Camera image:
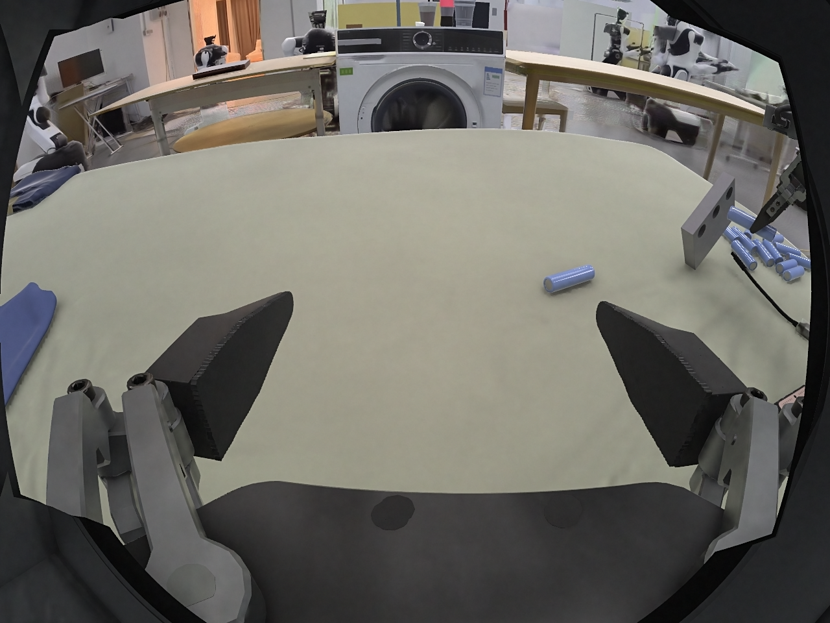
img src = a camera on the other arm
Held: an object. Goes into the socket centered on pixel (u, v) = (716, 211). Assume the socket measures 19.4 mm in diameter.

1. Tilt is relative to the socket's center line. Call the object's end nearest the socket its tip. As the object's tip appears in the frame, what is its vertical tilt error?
Tip tilted down

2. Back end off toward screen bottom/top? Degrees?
Toward screen top, 3.5°
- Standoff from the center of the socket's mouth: 21.1 mm
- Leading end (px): (729, 211)
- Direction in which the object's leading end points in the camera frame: [-0.58, -0.50, 0.64]
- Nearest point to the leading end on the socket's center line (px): (729, 219)

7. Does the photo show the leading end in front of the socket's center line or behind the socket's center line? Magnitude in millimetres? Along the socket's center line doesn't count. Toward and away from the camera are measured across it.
Unclear from this view: somewhere between 24.0 mm in front and 7.0 mm in front. I'd look again from closer, or from another side.
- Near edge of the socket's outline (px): (714, 210)
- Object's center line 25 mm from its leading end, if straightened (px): (745, 221)
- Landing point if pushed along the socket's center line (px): (715, 204)
